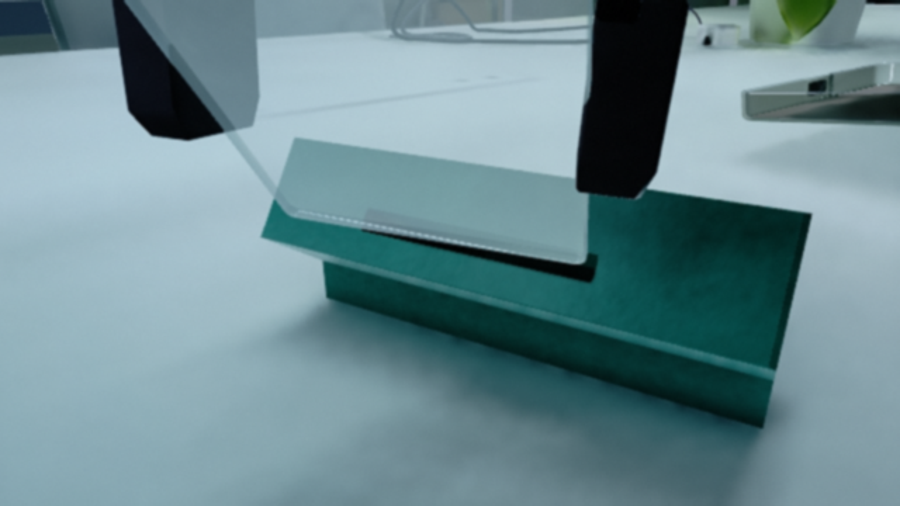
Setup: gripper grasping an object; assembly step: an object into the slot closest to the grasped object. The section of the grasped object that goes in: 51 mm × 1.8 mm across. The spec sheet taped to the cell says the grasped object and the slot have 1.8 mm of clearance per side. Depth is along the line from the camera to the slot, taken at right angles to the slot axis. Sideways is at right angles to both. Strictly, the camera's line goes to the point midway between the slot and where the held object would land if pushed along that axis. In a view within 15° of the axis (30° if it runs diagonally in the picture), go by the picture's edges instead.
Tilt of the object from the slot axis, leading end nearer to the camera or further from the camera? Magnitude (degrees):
5° further

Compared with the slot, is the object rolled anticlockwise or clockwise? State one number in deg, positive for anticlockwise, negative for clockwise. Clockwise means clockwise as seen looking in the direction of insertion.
7

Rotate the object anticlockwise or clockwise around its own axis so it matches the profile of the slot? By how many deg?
7° clockwise

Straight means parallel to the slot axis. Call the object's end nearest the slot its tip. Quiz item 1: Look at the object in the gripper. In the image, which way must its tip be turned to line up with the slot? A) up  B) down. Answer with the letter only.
A

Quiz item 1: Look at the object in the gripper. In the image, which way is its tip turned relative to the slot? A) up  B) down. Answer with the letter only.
B

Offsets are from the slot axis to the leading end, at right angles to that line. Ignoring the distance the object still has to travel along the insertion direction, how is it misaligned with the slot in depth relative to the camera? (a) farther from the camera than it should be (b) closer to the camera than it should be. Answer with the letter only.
b
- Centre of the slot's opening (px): (468, 241)
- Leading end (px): (427, 235)
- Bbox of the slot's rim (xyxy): [360, 207, 599, 283]
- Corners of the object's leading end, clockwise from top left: (292, 208), (587, 256), (585, 266), (288, 217)
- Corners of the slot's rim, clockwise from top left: (367, 207), (599, 255), (592, 283), (360, 230)
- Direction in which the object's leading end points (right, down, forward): [0.18, 0.47, 0.86]

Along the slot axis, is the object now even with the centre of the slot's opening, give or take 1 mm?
No
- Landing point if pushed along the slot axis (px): (492, 272)
